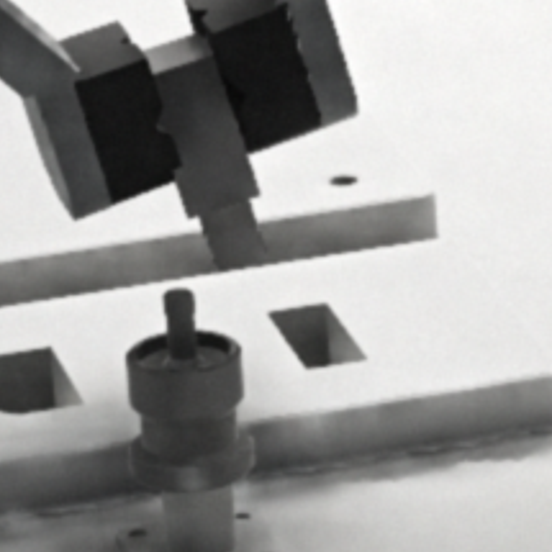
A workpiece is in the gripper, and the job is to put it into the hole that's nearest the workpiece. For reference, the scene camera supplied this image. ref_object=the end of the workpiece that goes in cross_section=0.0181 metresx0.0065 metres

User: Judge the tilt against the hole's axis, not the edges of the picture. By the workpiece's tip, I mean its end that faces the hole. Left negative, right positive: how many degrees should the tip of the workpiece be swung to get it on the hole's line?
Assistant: -12°
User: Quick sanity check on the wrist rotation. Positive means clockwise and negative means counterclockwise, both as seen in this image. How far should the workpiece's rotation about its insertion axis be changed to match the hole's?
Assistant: -6°
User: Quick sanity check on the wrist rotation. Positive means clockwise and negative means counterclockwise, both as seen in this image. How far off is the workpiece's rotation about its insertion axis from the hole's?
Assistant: 6°
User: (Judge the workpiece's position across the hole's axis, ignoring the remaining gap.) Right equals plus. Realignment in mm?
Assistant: 9.4 mm
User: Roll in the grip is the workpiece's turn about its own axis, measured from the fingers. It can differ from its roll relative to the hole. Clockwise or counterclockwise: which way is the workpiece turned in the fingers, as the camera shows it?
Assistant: clockwise
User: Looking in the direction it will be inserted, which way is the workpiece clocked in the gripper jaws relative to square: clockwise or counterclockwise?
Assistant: Clockwise
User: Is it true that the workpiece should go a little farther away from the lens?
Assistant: Yes
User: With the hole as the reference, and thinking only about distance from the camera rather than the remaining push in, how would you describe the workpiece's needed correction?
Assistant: Further from the camera
